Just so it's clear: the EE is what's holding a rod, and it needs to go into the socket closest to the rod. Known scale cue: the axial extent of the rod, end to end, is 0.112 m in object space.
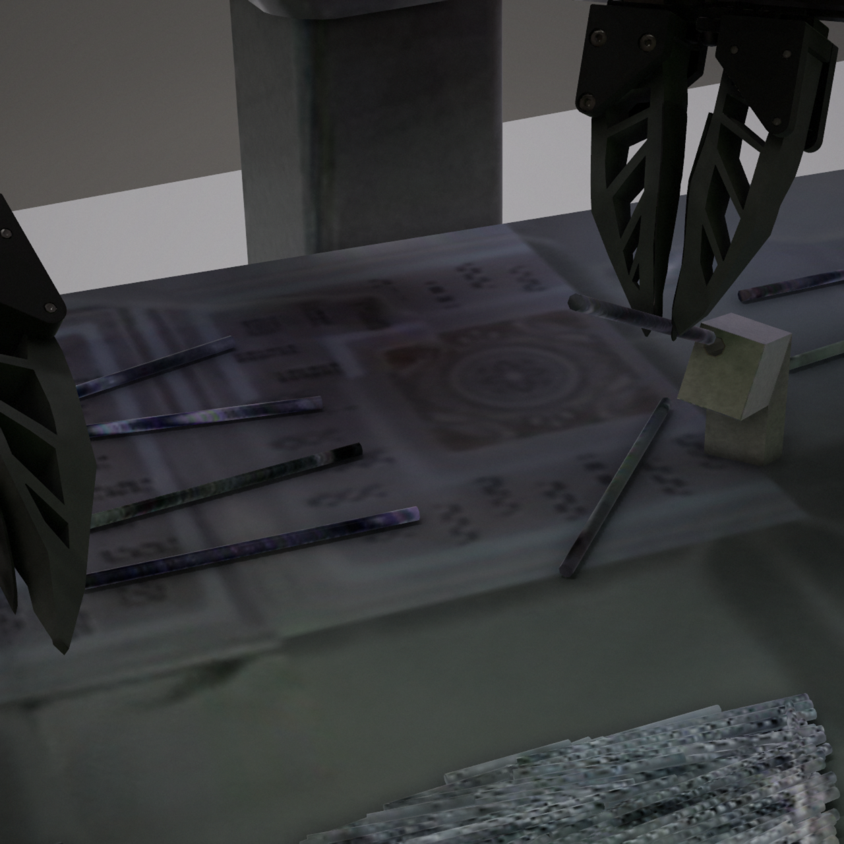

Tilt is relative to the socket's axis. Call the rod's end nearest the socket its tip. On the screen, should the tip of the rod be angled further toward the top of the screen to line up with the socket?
Yes
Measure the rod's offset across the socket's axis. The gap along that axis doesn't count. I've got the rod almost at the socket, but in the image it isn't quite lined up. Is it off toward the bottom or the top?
top
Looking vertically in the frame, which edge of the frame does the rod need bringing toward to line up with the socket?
The bottom edge
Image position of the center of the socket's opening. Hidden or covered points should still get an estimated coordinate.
[714, 346]
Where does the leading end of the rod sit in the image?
[708, 337]
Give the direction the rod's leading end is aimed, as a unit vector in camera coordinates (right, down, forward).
[0.45, 0.04, 0.89]
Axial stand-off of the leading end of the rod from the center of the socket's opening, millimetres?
Unclear from nearly end-on: about 0 to 56 mm. A side view would settle it.
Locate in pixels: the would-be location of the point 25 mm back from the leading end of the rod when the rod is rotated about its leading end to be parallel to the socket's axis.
[689, 344]
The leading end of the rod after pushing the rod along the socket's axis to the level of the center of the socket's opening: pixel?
[710, 336]
